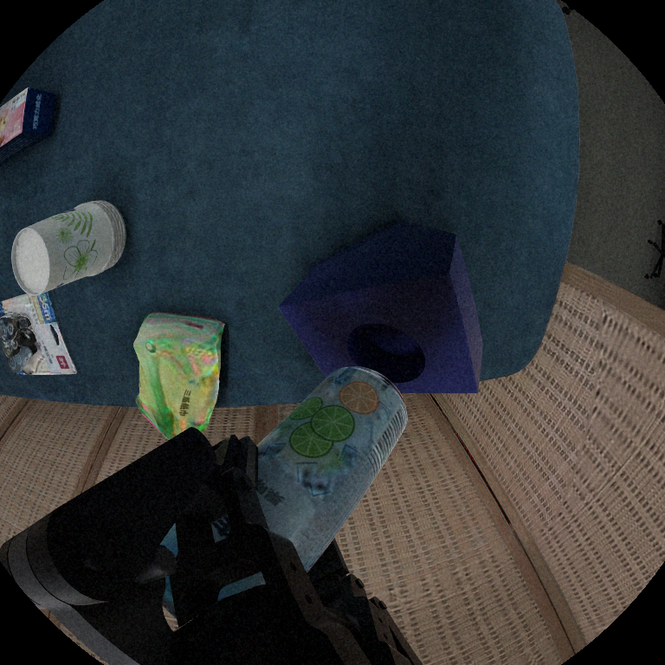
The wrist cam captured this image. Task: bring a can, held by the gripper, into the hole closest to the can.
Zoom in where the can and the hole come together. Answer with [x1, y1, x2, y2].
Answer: [180, 270, 510, 600]
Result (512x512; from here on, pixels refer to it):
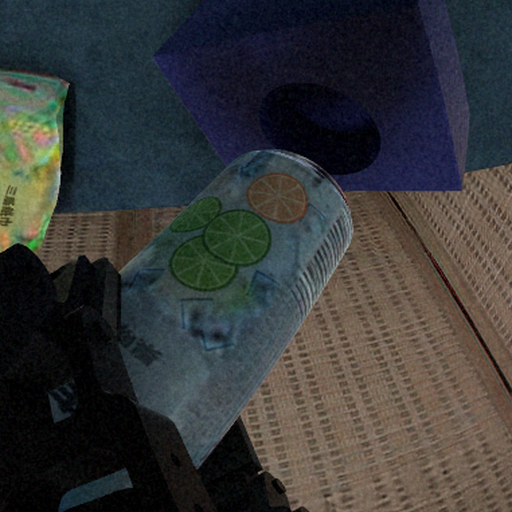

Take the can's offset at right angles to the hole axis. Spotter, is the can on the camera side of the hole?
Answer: Yes

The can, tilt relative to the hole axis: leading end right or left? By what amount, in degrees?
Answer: Right, 10 degrees

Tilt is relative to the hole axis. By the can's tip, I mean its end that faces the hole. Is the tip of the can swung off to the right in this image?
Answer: Yes.

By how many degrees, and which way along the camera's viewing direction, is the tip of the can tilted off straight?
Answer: 10° away from the camera

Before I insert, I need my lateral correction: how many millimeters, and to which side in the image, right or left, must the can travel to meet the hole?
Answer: 2.0 mm, left

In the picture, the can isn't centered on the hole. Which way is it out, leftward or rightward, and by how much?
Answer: Rightward, 2.0 mm

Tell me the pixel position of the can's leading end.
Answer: [292, 201]

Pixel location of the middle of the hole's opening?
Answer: [317, 133]

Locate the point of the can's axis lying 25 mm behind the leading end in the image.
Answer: [259, 244]

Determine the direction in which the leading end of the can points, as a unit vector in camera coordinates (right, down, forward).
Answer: [0.55, -0.46, 0.70]

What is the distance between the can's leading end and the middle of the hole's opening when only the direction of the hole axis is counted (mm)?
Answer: 40.0 mm

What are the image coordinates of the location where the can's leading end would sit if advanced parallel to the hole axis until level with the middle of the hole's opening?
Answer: [323, 129]

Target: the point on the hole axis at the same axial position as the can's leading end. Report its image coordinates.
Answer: [286, 203]
